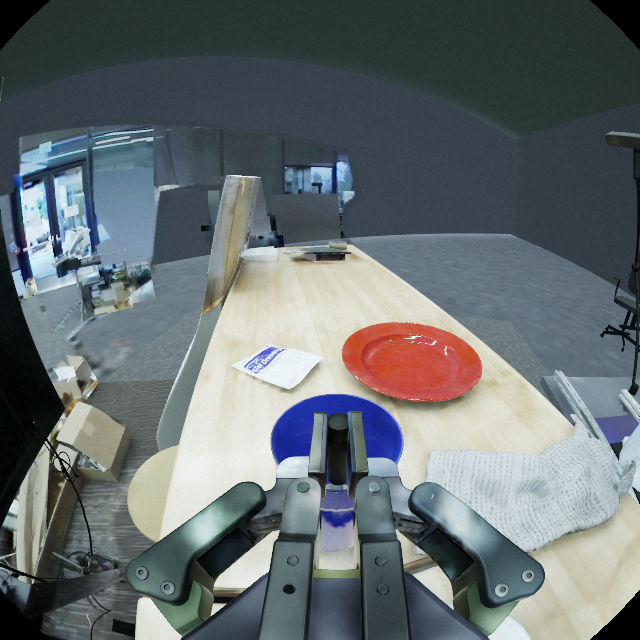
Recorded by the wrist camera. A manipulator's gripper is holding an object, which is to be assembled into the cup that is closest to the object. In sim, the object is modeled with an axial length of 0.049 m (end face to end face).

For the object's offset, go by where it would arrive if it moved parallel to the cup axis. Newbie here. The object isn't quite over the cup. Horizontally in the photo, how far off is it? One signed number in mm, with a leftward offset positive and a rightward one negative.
-1.7 mm
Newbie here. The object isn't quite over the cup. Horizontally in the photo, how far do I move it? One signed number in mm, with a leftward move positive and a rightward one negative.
+1.7 mm
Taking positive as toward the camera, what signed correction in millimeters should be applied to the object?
-33.6 mm
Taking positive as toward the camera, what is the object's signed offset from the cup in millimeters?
+33.6 mm
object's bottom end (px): (338, 476)
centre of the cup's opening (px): (337, 435)
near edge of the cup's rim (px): (334, 489)
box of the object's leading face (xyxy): [327, 468, 348, 485]
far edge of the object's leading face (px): (338, 468)
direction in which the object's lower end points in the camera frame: [0.03, 0.89, 0.45]
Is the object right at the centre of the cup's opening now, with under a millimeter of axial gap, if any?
yes
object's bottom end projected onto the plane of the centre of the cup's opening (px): (338, 477)
